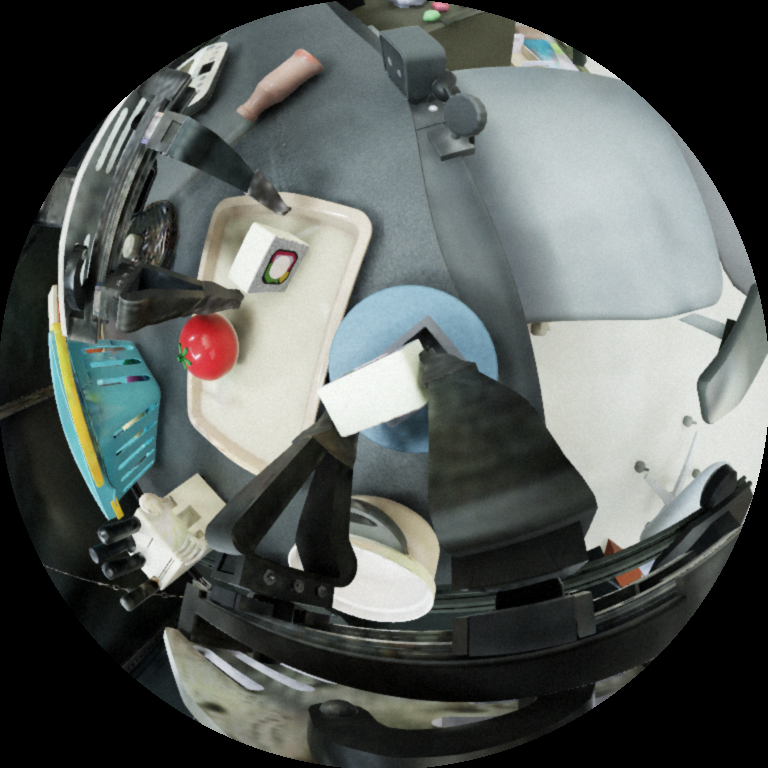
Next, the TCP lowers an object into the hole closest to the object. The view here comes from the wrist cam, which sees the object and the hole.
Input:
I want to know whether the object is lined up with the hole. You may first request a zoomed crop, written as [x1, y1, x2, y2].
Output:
[300, 290, 500, 490]
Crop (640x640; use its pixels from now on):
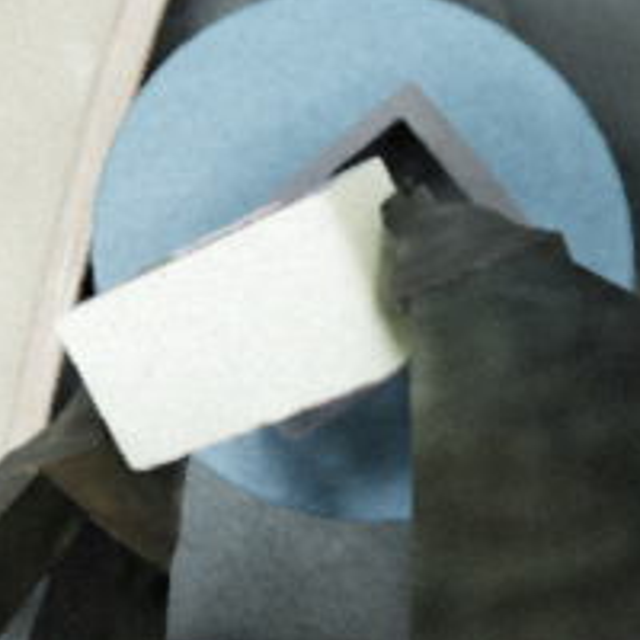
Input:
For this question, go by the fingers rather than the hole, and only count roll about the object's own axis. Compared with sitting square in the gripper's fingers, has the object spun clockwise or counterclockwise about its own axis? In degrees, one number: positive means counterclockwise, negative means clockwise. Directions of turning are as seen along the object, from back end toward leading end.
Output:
-1
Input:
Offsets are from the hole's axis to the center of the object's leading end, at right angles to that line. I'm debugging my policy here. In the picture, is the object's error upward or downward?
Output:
Upward
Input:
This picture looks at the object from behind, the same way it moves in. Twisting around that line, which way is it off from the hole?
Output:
Clockwise.
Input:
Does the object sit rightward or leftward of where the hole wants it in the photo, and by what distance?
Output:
Leftward, 6 mm
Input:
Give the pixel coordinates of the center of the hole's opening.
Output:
(347, 273)
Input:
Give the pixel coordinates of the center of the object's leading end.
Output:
(299, 271)
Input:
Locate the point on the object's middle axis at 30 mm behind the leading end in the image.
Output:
(227, 335)
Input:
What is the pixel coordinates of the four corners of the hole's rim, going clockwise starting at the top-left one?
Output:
(191, 289), (397, 111), (516, 256), (301, 418)
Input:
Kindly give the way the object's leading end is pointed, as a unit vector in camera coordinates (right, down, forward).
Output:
[0.30, -0.27, 0.91]
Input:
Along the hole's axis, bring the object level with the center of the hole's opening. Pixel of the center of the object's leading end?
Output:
(309, 261)
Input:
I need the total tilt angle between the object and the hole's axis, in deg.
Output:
3°
